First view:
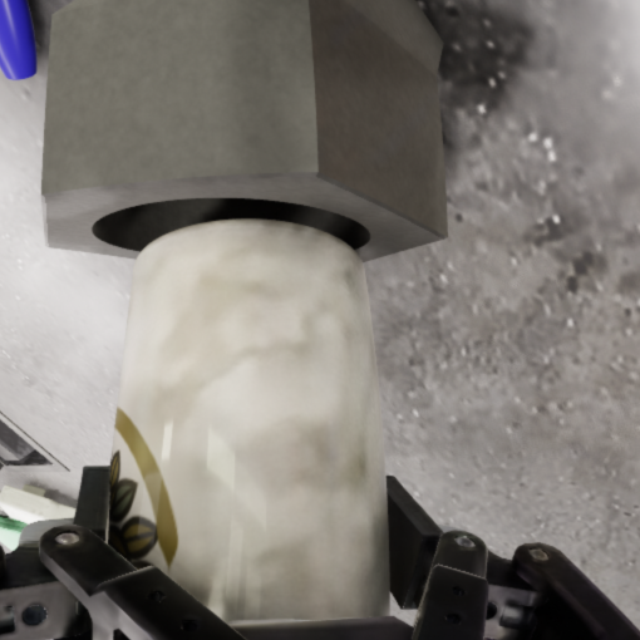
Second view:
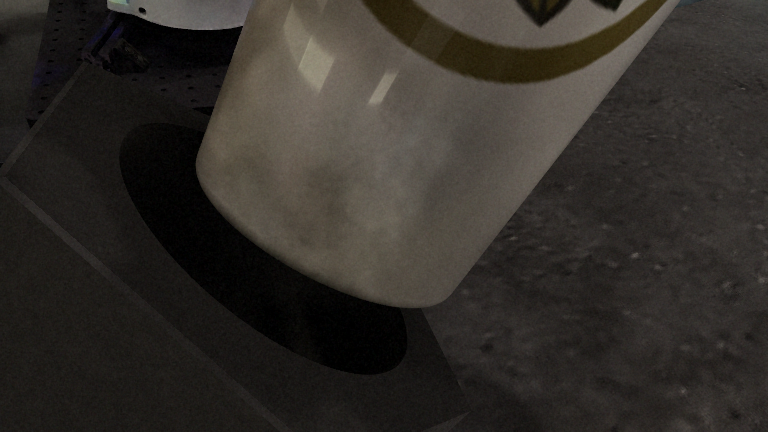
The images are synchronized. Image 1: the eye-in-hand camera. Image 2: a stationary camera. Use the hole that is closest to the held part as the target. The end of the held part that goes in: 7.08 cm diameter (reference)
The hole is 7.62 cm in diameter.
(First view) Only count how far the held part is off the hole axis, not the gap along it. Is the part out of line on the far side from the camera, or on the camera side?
On the far side from the camera, 7.4 mm.
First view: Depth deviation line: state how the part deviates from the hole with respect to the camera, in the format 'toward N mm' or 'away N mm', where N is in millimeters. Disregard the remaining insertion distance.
away 7.4 mm
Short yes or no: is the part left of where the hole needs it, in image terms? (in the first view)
No
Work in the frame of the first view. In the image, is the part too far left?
No
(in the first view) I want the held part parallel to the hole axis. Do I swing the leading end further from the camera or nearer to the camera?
Nearer
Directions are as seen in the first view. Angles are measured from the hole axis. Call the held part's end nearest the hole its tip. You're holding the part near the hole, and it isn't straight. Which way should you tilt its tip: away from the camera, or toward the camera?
toward
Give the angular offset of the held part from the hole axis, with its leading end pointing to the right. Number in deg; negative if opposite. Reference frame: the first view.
-1
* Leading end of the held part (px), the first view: (248, 264)
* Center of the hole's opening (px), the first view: (231, 235)
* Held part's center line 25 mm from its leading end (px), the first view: (249, 348)
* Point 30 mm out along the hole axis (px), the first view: (229, 342)
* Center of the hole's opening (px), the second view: (282, 237)
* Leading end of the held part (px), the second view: (327, 225)
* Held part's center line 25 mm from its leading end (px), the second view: (378, 133)
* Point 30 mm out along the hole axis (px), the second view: (369, 138)
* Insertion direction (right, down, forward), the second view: [-0.66, 0.72, 0.22]
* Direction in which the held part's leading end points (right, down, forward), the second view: [-0.49, 0.83, 0.26]
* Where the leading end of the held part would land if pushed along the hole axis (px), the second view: (308, 246)
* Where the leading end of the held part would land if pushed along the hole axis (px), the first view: (248, 241)
